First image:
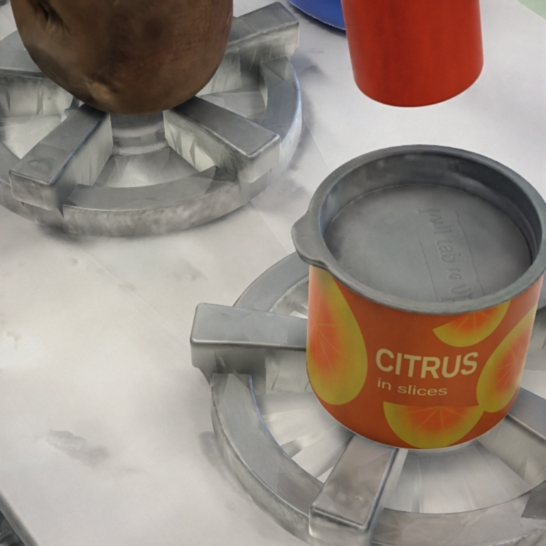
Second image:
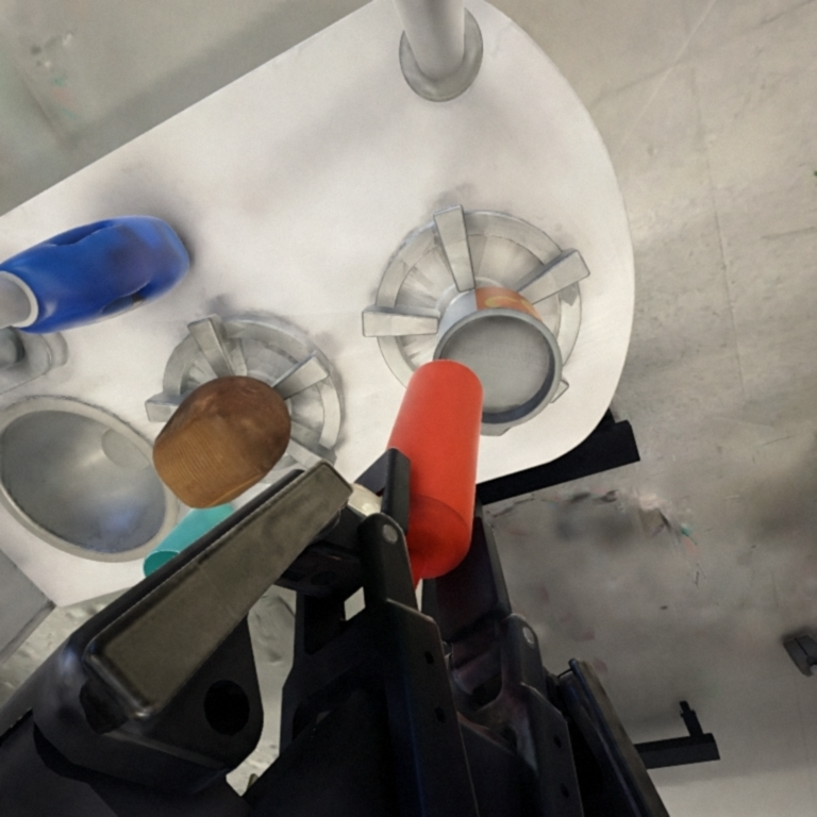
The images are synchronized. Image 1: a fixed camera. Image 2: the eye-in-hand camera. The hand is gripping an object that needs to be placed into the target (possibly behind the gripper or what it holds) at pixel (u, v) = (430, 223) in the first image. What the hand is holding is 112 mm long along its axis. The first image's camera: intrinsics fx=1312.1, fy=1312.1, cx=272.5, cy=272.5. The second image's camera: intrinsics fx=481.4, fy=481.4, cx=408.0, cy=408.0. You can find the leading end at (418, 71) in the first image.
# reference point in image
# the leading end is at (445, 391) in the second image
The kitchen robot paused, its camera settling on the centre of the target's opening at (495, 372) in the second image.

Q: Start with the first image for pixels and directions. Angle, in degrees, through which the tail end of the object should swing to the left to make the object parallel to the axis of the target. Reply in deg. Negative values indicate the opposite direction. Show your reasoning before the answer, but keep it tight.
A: Leading end at (418, 71)
10 mm back along its center line: (414, 39)
If it were straight, that would be at (421, 40)
The difference has a component of 6.9 px to the left
At about 3.89 px/mm, that's 6.9 / 3.89 = 1.8 mm
Its tail end leans asin(1.8 / 10) = 10° that way, so its leading end points to the right
Answer: -10

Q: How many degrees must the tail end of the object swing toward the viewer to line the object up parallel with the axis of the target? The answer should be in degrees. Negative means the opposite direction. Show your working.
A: If it were straight, the object would be seen about 53° from end-on
It's seen about 56° from end-on
Its tail end leans 56 - 53 = 3° away from the viewer, so its leading end points toward the viewer
Answer: +3

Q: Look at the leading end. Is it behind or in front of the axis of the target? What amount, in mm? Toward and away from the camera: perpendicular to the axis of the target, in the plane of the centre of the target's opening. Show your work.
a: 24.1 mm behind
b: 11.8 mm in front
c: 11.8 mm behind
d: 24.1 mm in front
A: The first image: leading end at (418, 71), target at (430, 223)
The second image: leading end at (445, 391), target at (495, 372)
Let g be the gap along the axis, d the offset away from the first image's camera, and s the offset to the right in the first image
s ≈ -7.3 mm
In the first image it looks 39.3 mm out along the axis: 0.73 g + 0.69 d + 0.01 s = 39.3
In the second image it looks 3.4 mm out along the axis: 0.38 g - 0.57 d - 0.73 s = 3.4
Solving: g = 31.1 mm, d = 24.1 mm
Answer: a

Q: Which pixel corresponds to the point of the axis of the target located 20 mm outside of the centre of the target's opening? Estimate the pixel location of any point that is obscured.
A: (436, 166)

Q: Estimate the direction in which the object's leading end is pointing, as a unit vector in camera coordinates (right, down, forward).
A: [0.17, 0.73, 0.66]

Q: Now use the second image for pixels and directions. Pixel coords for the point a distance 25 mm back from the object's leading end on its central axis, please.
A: (438, 424)

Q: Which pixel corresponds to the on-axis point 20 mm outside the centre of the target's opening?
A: (499, 387)

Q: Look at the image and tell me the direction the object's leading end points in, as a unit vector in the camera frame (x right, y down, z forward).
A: [0.18, -0.56, 0.81]

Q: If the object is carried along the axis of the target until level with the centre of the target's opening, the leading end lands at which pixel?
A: (445, 366)

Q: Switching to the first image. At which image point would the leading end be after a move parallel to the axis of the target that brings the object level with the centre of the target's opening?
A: (409, 161)
